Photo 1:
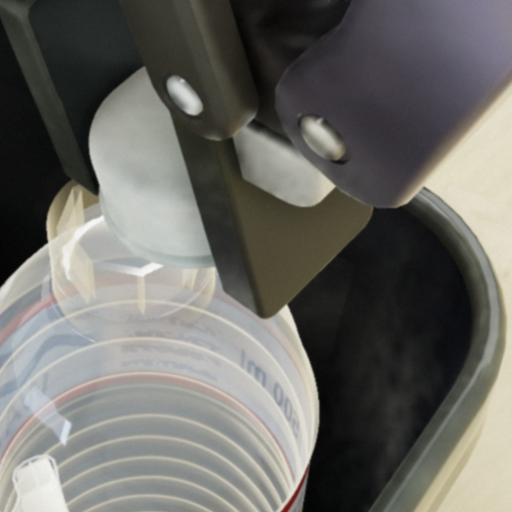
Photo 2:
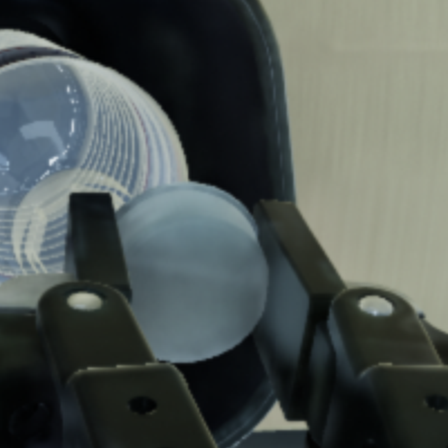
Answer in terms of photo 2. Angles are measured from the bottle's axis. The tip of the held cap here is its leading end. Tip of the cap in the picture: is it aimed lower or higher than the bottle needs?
higher
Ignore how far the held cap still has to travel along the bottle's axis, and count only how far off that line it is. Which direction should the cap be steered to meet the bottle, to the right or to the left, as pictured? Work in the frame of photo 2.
It should be steered to the left.
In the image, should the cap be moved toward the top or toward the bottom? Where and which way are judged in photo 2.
Bottom
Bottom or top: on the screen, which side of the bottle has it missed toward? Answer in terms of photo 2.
top
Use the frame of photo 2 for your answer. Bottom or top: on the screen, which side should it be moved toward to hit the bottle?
bottom
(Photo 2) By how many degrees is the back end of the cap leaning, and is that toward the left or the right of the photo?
6°, toward the left.
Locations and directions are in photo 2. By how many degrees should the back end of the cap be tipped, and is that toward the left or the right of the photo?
6°, toward the right.
